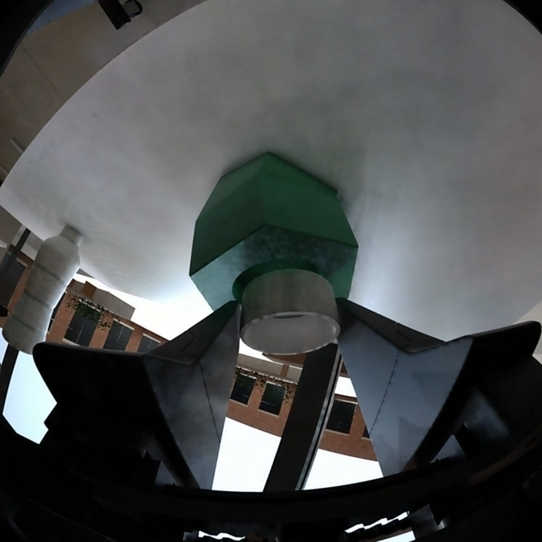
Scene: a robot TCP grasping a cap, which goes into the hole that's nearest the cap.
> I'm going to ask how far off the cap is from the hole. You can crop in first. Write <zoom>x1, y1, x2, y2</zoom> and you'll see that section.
<zoom>190, 160, 370, 340</zoom>
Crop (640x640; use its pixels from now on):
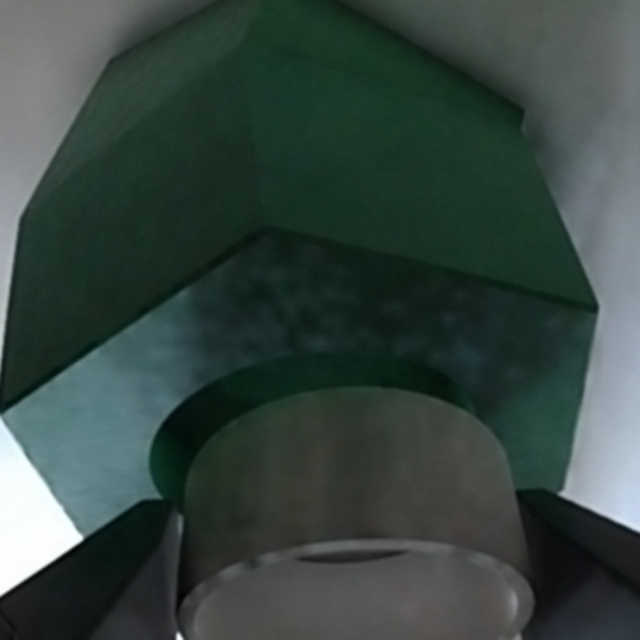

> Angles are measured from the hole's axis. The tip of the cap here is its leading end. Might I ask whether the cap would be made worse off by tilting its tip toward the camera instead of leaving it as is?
No

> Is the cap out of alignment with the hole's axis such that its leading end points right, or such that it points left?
Right

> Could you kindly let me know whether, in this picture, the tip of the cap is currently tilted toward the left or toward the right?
The tip is tilted toward the right.

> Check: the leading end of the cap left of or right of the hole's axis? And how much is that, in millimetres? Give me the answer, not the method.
Right, 3.5 mm

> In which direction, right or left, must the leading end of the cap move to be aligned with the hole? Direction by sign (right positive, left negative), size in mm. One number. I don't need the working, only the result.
-3.5

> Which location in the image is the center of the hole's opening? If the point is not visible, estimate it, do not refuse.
(315, 460)

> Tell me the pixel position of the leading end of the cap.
(348, 479)

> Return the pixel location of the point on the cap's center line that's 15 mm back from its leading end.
(354, 593)

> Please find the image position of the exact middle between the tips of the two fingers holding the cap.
(328, 538)

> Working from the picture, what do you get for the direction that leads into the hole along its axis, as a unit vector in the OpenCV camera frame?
[-0.10, -0.79, 0.60]

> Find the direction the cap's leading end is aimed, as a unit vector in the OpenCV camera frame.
[-0.01, -0.78, 0.62]

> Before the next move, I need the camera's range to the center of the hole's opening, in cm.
11.3 cm

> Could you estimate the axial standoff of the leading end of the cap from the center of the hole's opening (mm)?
3.9 mm

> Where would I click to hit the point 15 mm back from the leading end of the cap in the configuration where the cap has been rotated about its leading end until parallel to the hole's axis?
(366, 594)

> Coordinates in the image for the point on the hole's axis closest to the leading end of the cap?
(319, 487)

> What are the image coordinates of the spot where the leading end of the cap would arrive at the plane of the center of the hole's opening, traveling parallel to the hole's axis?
(343, 452)
